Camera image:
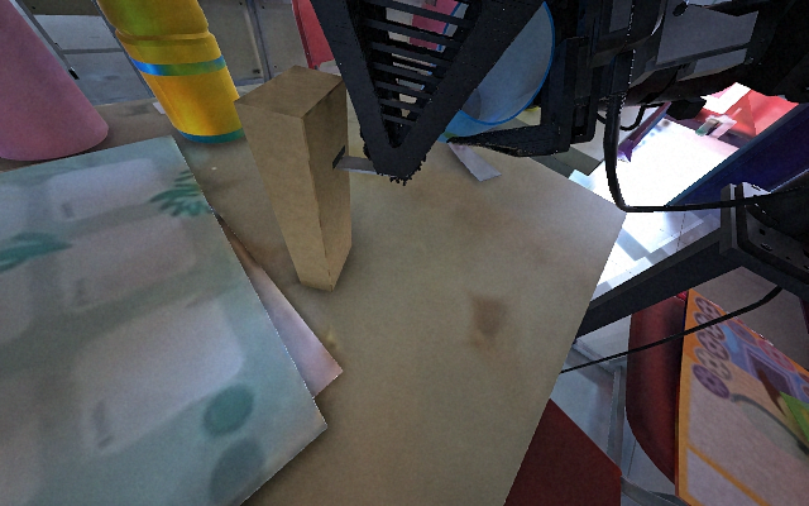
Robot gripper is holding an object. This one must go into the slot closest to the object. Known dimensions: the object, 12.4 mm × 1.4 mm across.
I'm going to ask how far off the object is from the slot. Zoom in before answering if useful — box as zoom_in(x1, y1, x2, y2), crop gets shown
zoom_in(270, 80, 400, 210)
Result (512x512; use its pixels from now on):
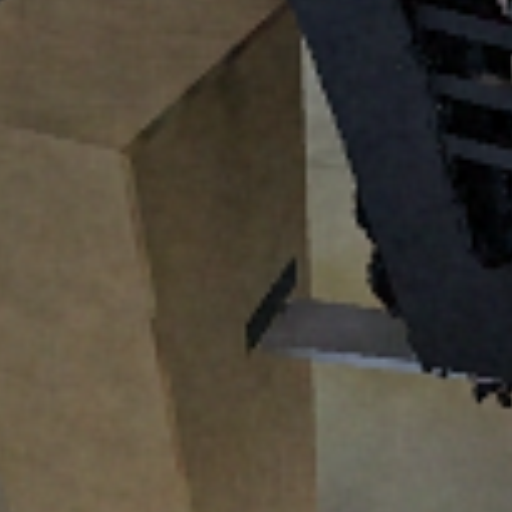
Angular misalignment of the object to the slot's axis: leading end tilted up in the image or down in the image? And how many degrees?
6 degrees down
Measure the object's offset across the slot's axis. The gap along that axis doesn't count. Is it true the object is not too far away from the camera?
Yes
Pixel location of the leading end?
(276, 324)
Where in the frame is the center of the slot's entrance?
(272, 303)
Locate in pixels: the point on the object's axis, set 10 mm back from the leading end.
(356, 334)
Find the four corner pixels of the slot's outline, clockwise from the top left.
(291, 262), (292, 287), (253, 346), (250, 320)
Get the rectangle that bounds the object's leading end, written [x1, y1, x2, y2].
[256, 296, 293, 354]
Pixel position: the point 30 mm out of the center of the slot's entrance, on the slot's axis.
(505, 359)
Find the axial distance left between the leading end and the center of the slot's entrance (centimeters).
0.24
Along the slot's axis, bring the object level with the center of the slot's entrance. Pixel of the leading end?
(257, 319)
